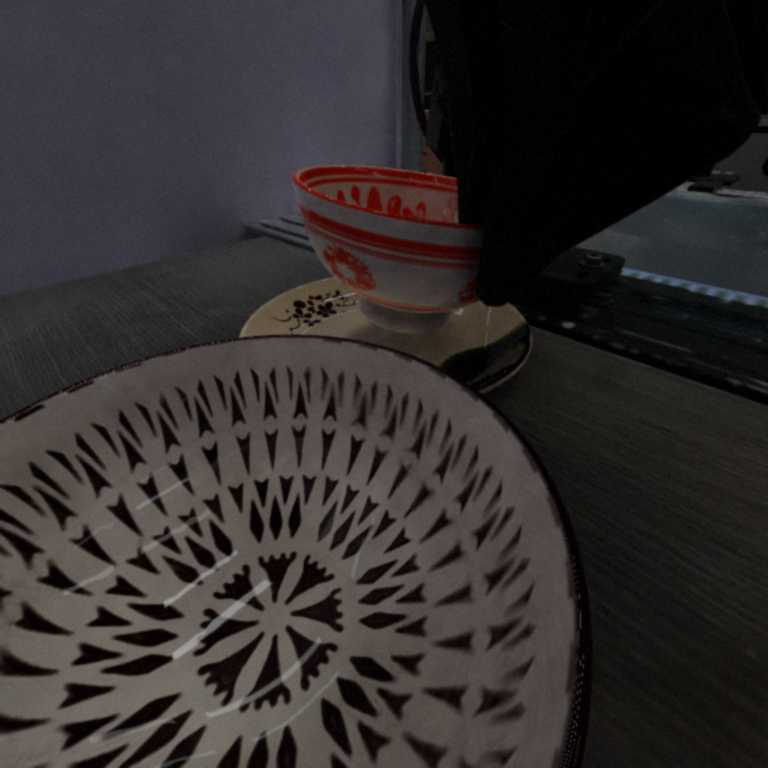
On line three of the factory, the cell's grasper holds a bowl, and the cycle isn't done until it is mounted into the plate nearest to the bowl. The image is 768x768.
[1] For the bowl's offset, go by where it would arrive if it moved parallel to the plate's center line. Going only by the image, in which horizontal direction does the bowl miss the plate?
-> Rightward
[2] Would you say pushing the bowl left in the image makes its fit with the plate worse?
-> No
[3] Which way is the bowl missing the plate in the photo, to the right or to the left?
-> It's missing it to the right.
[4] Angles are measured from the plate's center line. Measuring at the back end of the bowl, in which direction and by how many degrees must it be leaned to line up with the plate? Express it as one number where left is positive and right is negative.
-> +8.1°
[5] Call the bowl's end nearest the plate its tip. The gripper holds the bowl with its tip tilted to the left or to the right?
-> The tip is tilted to the left.
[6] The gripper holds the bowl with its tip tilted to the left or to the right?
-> The tip is tilted to the left.
